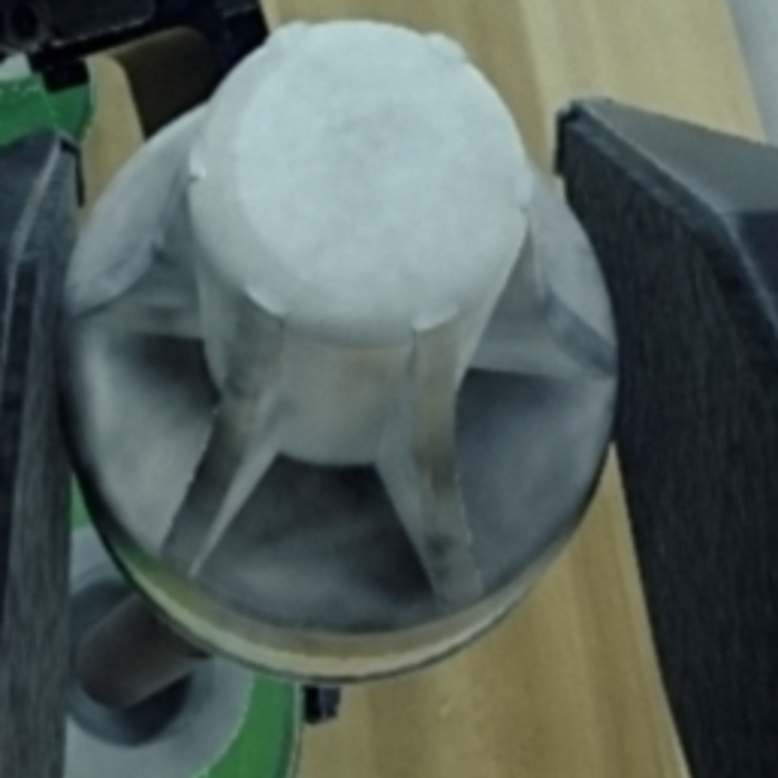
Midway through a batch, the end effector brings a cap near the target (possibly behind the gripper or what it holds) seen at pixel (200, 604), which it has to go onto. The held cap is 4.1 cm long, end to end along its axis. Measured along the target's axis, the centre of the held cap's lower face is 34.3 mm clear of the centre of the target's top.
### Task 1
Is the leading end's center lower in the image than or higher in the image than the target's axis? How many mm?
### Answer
4.6 mm higher
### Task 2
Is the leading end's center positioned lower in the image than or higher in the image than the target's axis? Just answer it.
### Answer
higher
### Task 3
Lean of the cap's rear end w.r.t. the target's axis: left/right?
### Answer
left
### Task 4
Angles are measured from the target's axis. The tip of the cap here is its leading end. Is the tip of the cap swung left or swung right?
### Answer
It's swung right.
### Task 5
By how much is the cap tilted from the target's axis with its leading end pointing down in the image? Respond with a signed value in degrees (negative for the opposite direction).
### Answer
-3.6
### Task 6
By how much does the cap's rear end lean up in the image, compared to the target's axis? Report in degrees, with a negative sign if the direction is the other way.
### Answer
-3.6
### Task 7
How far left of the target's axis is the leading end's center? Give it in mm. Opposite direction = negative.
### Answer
+1.6
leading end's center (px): (322, 409)
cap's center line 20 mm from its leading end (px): (336, 317)
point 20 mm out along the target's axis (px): (280, 548)
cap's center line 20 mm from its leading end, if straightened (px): (454, 293)
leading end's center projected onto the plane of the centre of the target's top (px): (177, 535)
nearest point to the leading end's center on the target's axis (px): (355, 495)
